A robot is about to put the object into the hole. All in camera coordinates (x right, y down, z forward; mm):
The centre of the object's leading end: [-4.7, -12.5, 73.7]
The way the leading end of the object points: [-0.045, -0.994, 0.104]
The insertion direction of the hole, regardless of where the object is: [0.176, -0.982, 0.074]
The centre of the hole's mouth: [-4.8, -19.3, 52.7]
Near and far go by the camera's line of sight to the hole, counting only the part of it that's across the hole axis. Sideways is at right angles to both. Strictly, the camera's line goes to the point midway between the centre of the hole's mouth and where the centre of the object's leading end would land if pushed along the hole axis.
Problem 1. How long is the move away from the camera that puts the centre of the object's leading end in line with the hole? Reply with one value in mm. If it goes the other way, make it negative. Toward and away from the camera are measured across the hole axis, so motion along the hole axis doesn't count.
-21.1
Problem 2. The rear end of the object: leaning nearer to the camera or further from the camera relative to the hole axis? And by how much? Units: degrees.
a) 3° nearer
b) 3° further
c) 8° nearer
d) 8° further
a
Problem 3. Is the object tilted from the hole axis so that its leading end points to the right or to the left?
Left
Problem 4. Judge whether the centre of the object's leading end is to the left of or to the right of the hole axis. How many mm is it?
Right, 3.9 mm
